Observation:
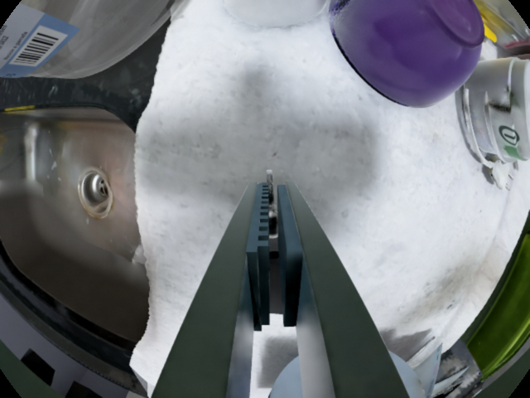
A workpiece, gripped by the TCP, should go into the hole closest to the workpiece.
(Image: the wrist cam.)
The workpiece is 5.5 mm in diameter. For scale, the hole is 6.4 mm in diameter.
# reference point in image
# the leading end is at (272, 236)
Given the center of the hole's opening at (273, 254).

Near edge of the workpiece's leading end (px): (272, 240)
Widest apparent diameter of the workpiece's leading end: 14 px
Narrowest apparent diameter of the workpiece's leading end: 6 px
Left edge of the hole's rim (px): (265, 255)
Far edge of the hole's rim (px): (273, 251)
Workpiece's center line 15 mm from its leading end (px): (270, 201)
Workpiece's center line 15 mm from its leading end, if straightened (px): (270, 200)
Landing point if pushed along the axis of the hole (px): (273, 252)
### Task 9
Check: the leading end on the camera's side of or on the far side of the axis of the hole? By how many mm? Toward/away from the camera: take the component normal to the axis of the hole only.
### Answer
1.9 mm to the far side
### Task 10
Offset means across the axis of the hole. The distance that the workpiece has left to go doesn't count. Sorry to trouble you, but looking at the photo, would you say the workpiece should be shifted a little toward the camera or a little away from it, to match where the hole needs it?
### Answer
toward
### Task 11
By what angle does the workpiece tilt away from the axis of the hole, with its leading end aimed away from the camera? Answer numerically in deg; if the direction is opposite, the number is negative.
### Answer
2.6
